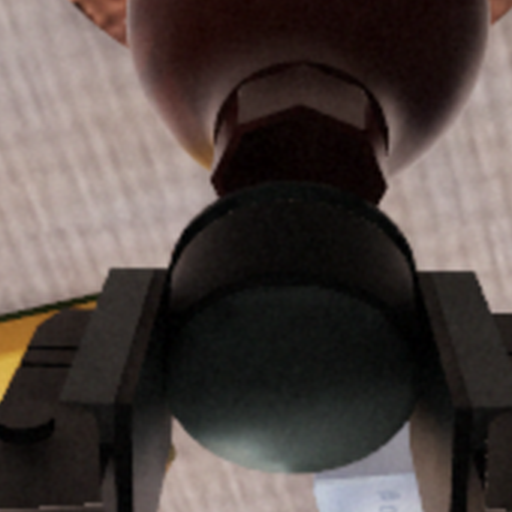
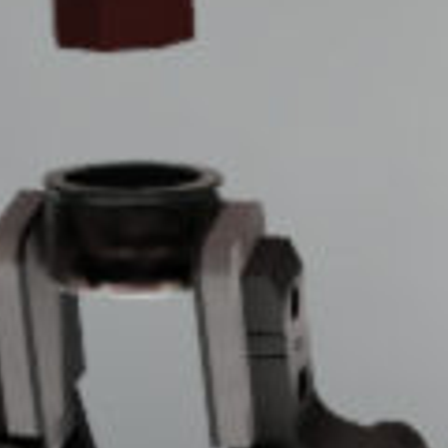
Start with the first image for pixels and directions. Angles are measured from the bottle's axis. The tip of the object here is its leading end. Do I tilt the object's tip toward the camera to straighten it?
No.
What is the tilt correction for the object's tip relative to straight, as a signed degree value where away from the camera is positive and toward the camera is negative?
+5°
